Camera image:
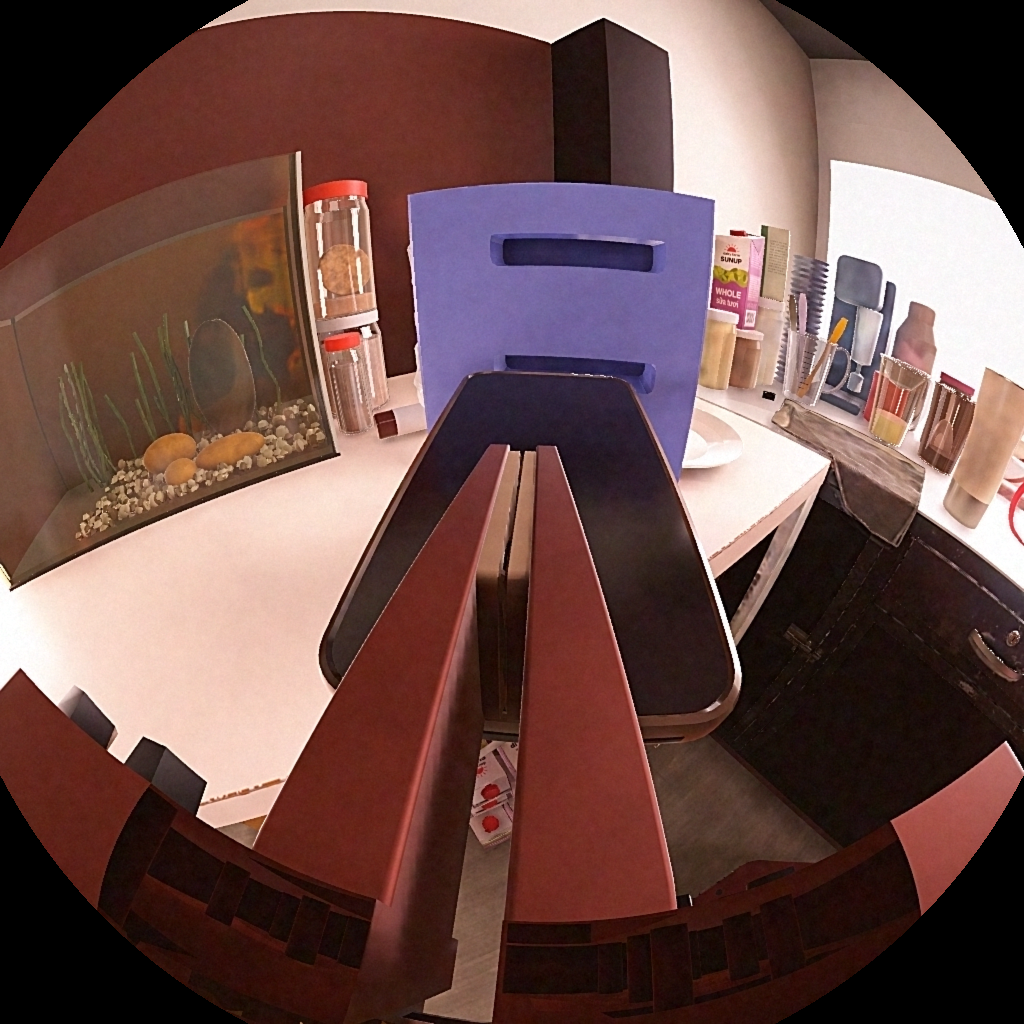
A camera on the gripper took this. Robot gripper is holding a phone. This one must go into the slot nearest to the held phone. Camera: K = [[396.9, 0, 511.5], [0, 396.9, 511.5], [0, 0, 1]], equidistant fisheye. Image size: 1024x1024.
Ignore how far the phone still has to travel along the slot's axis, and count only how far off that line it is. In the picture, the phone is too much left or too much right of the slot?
Too much left

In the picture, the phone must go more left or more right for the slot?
More right

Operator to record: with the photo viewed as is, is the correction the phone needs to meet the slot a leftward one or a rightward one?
Rightward

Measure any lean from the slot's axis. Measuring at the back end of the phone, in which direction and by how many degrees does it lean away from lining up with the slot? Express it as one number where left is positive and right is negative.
-4°

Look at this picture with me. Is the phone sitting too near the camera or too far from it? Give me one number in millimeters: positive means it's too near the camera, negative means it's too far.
-1.8 mm

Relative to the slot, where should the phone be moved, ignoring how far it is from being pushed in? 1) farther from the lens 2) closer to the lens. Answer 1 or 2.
2

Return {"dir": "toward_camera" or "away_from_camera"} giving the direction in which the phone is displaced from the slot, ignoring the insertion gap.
{"dir": "away_from_camera"}

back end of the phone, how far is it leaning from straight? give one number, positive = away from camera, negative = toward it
+2°

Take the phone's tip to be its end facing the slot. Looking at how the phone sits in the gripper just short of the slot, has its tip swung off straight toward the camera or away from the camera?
Its tip has swung 2° toward the camera.

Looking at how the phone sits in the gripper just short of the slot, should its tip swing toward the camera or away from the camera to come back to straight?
Its tip should swing 2° away from the camera.
